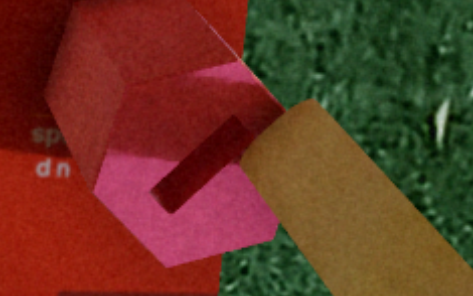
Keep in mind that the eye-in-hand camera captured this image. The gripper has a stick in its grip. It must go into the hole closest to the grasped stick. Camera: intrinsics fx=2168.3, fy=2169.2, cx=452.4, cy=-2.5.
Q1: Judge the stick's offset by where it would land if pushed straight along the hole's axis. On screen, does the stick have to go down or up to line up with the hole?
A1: Down

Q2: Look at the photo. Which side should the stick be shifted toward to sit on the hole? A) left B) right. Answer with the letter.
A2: A
